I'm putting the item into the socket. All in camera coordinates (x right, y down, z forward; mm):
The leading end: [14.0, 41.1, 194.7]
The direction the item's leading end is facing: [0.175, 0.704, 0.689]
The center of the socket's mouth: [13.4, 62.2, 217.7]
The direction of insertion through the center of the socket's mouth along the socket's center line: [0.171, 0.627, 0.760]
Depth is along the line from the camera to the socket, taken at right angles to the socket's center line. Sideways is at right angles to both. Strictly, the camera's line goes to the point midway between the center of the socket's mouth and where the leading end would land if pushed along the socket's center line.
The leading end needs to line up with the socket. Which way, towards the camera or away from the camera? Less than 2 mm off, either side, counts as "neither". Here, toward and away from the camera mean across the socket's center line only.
neither
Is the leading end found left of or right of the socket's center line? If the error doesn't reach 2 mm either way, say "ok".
right
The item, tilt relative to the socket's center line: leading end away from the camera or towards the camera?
towards
